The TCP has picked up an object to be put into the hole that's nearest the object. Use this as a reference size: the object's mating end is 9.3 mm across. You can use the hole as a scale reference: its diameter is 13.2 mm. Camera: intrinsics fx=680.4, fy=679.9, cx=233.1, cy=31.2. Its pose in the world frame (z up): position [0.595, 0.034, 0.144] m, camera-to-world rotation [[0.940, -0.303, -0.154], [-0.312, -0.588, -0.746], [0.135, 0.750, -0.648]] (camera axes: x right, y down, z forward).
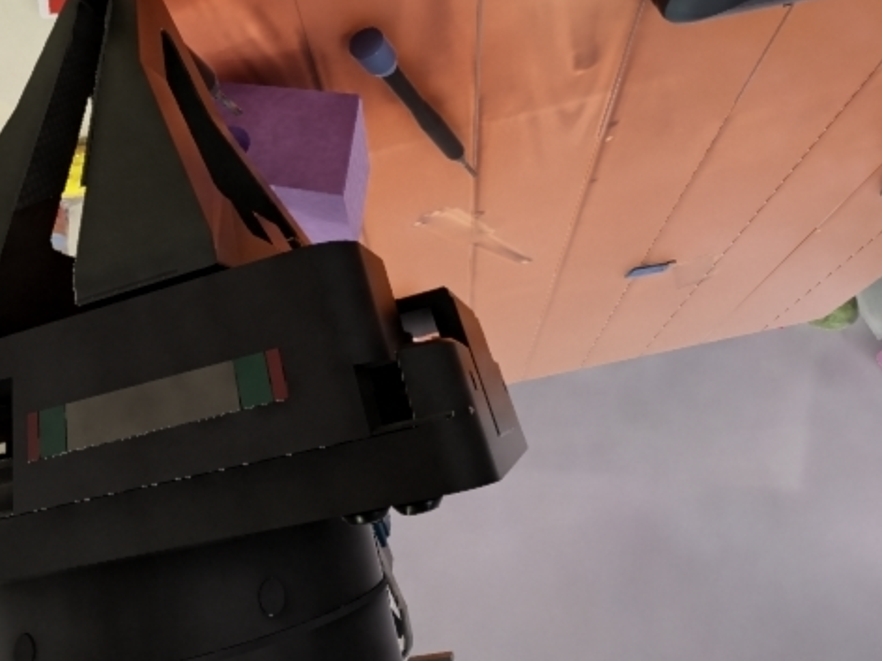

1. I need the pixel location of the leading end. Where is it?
(241, 115)

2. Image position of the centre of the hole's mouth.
(230, 143)

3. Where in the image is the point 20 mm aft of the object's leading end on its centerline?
(214, 92)

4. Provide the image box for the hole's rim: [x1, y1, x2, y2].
[210, 125, 249, 161]

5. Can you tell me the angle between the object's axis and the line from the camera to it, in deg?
31°

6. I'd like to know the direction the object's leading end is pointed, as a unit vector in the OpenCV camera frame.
[0.40, 0.43, 0.81]

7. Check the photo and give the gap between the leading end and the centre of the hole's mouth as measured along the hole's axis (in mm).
14 mm

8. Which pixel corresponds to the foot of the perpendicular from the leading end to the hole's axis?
(220, 121)

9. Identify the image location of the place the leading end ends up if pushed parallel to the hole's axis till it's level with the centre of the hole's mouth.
(250, 138)

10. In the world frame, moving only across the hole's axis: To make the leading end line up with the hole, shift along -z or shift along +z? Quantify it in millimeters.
0 mm

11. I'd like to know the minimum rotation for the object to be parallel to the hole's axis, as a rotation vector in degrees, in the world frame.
[-8, 1, -13]

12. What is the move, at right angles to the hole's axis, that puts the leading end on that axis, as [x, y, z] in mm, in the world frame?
[-6.9, 0.7, 0.1]

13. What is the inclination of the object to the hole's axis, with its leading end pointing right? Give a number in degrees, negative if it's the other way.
14

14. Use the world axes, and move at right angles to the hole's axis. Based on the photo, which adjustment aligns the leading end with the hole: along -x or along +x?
-x
